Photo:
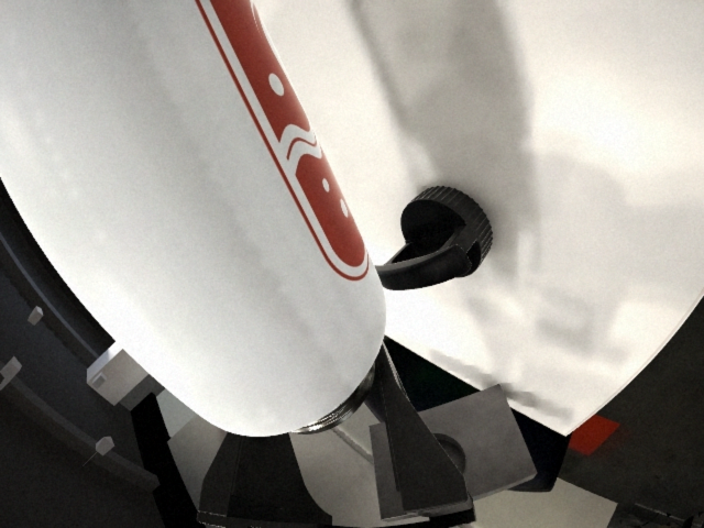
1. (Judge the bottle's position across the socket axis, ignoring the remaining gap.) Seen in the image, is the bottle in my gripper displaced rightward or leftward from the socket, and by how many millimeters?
Leftward, 21.7 mm

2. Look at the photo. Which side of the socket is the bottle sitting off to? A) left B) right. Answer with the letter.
A

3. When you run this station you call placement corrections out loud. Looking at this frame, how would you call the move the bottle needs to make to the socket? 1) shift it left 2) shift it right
2

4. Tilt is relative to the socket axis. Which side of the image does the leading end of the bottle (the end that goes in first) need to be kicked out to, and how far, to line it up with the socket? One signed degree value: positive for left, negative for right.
1.6°

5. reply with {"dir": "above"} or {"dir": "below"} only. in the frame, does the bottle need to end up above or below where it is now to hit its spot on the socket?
{"dir": "above"}

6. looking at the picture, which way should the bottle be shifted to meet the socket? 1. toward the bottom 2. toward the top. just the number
2
